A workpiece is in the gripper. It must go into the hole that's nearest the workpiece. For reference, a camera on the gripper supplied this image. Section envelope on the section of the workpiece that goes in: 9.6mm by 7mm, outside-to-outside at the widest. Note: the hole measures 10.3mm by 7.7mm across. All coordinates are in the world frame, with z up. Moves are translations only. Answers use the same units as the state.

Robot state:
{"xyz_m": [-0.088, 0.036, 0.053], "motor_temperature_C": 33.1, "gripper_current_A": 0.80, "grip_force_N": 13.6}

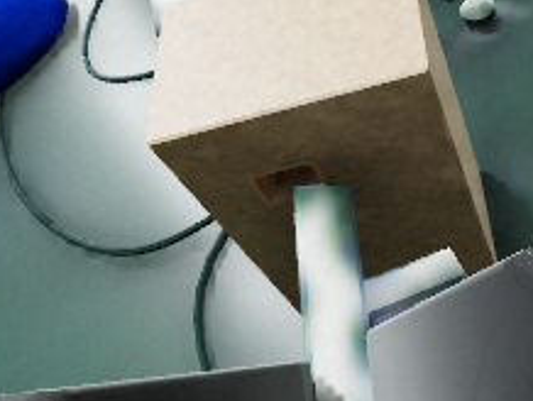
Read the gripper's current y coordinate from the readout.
0.036

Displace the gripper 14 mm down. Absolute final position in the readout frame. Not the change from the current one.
[-0.088, 0.036, 0.039]
